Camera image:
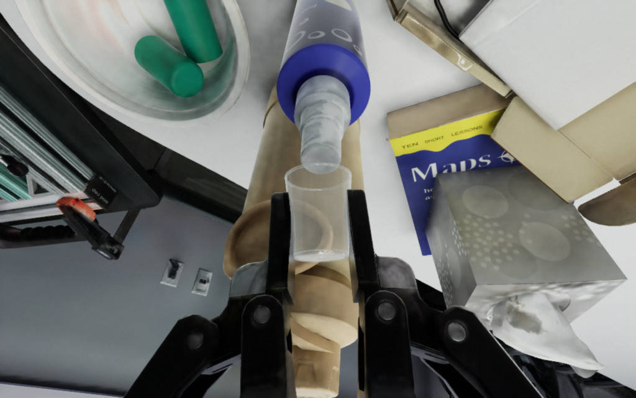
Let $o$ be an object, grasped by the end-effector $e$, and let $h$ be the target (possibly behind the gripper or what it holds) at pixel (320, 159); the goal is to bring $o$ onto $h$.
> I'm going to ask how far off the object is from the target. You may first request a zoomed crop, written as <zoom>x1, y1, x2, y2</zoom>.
<zoom>190, 110, 370, 290</zoom>
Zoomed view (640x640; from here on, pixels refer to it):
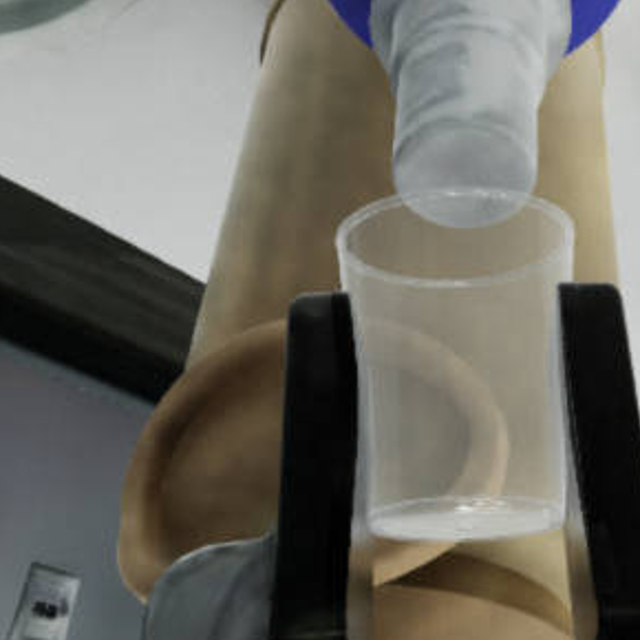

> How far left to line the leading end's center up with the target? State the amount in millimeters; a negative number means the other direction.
-0.7

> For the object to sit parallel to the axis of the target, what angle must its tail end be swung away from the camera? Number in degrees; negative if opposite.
-22

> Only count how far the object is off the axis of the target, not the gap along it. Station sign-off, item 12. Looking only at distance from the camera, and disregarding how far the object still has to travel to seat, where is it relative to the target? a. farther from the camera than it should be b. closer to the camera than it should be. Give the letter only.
a

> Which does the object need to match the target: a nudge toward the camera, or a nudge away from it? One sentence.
It needs a nudge toward the camera.
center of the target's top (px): (464, 177)
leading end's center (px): (455, 238)
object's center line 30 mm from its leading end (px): (465, 497)
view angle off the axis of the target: 42 degrees
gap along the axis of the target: 7.6 mm
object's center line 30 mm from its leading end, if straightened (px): (445, 457)
